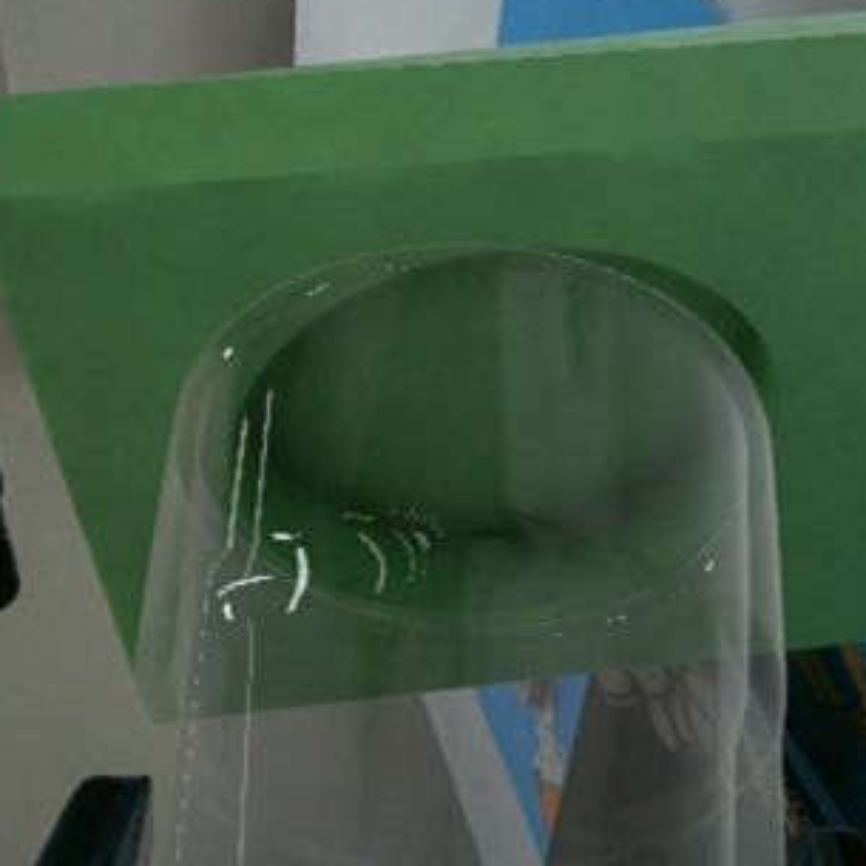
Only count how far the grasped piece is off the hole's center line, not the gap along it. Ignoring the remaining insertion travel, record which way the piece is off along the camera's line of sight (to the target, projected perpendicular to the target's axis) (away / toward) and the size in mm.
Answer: Toward, 12 mm
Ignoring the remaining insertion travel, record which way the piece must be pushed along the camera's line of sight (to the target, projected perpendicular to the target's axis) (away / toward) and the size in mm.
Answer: Away, 12 mm
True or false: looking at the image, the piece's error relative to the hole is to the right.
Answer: False
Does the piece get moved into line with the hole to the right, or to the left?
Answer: right
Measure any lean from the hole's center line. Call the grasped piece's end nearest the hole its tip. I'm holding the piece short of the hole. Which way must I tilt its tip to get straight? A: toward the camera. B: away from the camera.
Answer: A
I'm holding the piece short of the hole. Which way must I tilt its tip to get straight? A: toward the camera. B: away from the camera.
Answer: A
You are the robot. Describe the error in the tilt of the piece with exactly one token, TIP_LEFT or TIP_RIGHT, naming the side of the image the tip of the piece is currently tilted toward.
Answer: TIP_RIGHT
